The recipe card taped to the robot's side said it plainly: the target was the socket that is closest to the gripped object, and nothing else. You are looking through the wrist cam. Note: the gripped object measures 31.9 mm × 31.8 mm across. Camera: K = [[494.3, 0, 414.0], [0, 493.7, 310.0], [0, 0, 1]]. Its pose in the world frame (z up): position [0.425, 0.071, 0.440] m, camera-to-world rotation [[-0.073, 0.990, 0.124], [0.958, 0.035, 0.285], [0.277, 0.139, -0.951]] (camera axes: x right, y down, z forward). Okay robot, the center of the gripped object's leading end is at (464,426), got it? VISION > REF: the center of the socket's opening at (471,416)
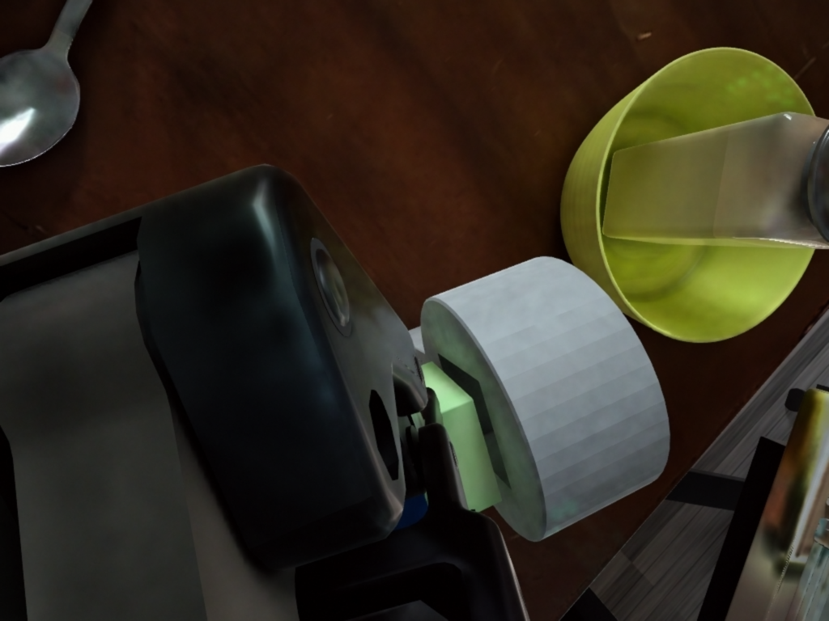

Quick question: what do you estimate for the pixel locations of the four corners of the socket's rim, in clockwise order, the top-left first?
(437,352), (478,381), (511,490), (465,442)
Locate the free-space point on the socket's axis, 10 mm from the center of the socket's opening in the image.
(440,429)
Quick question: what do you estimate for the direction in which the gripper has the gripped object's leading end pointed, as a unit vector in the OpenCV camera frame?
[0.91, -0.35, 0.21]
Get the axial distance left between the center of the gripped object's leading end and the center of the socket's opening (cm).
0.31 cm
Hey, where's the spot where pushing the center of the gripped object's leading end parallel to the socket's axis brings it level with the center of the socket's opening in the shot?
(474,421)
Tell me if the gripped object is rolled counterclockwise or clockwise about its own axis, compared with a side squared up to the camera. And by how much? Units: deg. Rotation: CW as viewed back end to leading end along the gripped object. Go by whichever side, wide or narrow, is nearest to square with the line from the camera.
clockwise, 31°
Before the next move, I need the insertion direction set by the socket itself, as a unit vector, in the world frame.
[-0.38, 0.92, 0.00]
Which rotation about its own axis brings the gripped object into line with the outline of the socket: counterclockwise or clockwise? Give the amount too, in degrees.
counterclockwise, 4°
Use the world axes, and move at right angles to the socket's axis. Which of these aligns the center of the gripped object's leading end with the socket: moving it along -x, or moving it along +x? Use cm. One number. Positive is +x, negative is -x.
-0.15
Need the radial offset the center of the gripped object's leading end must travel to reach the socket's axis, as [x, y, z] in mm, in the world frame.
[-1.5, -0.6, -0.8]
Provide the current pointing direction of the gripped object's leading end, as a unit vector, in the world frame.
[-0.38, 0.92, 0.01]
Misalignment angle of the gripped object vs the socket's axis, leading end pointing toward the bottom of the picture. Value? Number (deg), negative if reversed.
0
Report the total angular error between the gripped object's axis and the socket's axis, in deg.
0°
